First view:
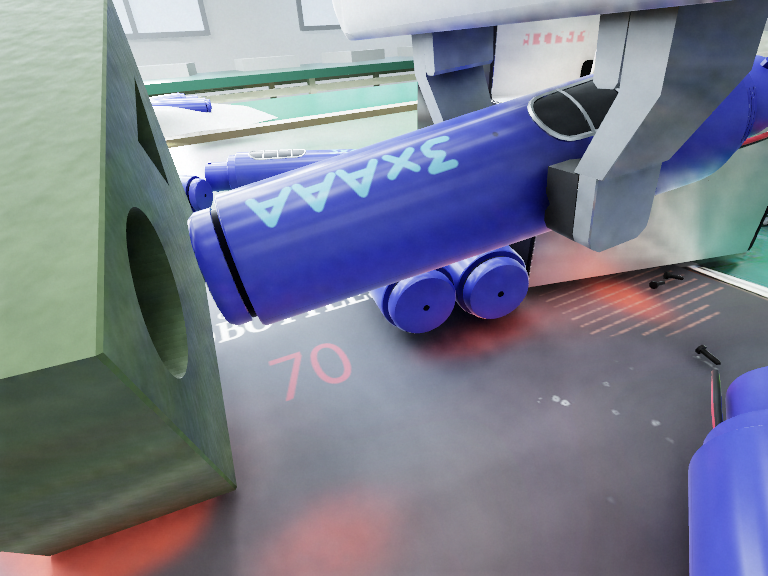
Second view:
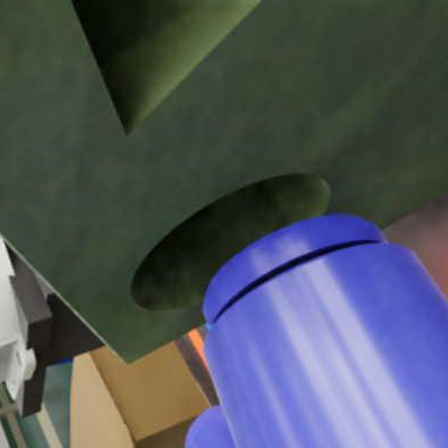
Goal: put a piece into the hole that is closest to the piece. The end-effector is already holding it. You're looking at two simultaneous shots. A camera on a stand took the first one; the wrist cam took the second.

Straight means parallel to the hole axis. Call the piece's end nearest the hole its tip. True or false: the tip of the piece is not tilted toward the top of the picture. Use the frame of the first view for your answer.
True
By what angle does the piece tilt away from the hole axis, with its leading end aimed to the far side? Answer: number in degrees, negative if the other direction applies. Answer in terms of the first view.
+2
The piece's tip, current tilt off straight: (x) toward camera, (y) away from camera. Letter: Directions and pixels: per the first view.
y
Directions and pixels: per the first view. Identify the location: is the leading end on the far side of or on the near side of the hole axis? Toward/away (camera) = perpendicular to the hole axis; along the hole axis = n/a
Far side
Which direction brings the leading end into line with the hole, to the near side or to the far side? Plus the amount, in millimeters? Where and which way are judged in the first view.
8 mm to the near side
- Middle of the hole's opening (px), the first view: (161, 293)
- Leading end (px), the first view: (207, 273)
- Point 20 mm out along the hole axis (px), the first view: (259, 272)
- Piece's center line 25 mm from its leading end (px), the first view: (310, 239)
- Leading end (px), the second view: (285, 263)
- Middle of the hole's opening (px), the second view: (232, 248)
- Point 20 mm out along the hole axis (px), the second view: (297, 356)
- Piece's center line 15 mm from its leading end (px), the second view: (332, 355)
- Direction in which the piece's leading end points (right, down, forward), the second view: [-0.33, -0.80, 0.51]
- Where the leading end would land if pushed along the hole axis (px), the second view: (255, 217)
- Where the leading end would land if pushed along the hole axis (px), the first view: (166, 282)
